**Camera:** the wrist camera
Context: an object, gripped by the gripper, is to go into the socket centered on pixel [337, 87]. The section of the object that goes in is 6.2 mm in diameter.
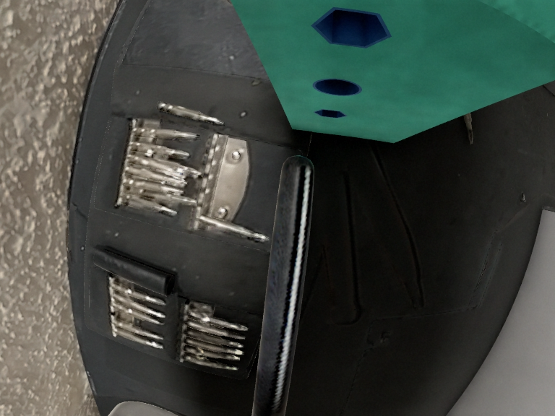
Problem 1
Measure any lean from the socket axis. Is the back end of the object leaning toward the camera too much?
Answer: Yes

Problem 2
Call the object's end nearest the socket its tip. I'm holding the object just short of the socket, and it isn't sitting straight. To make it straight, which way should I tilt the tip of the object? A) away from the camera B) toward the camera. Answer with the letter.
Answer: B

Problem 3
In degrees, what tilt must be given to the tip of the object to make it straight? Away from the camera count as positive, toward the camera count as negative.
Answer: -6°

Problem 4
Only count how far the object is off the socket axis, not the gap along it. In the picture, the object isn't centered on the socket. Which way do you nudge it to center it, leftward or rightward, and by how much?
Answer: Rightward, 5.8 mm

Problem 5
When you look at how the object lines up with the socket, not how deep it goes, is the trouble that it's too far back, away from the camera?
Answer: No
